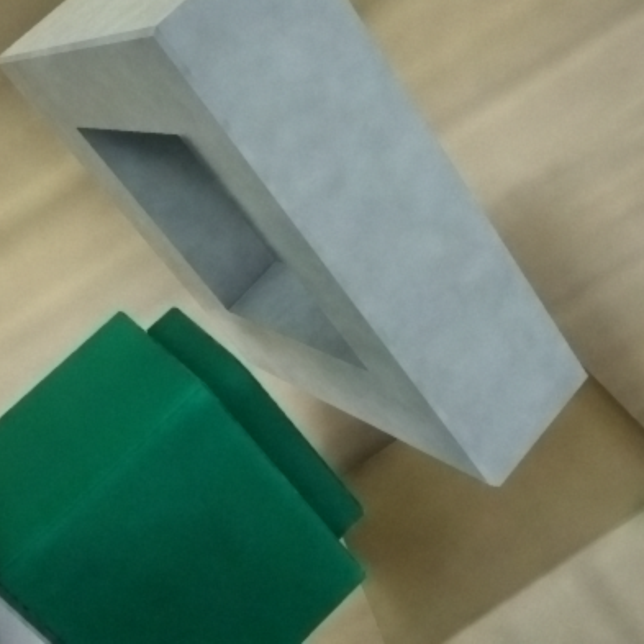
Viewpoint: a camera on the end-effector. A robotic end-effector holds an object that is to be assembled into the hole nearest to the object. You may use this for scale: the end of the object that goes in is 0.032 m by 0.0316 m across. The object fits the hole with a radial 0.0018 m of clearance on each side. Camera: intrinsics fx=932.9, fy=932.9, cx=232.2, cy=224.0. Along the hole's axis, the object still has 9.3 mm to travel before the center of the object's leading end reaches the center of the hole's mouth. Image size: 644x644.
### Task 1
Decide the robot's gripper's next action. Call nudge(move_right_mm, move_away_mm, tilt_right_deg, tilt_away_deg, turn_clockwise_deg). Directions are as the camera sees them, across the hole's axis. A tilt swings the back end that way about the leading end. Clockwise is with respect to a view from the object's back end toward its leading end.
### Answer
nudge(-18.6, -3.0, 4, -6, 2)
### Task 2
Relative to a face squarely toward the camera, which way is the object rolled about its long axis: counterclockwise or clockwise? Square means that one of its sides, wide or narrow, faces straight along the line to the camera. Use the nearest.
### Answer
Clockwise
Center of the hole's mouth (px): (211, 240)
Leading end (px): (265, 403)
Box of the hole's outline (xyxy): [75, 127, 369, 372]
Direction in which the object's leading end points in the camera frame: [0.74, -0.65, 0.16]
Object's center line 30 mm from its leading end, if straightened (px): (87, 596)
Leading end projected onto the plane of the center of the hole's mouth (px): (315, 349)
